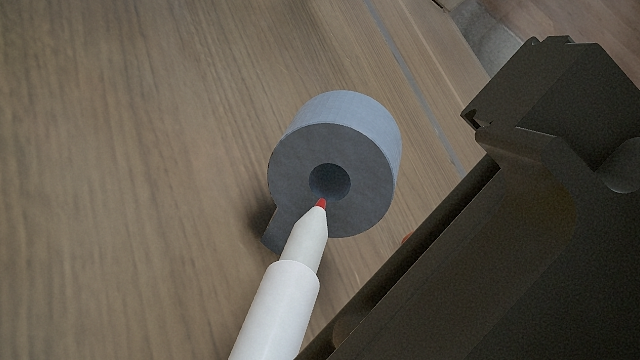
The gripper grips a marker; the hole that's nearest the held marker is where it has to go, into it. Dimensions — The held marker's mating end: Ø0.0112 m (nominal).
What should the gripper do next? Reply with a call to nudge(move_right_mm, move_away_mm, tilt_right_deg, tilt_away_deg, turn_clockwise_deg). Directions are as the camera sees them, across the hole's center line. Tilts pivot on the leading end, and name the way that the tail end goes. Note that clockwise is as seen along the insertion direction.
nudge(0.0, -0.3, -1, -11, 0)
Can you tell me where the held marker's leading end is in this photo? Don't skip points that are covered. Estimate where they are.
(322, 199)
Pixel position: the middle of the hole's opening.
(329, 182)
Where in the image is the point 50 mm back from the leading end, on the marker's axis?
(281, 310)
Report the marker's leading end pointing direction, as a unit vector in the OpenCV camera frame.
[0.23, -0.57, 0.79]
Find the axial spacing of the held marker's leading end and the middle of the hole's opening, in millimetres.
12.2 mm
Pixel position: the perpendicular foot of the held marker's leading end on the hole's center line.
(323, 198)
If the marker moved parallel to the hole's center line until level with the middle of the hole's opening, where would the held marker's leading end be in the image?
(329, 183)
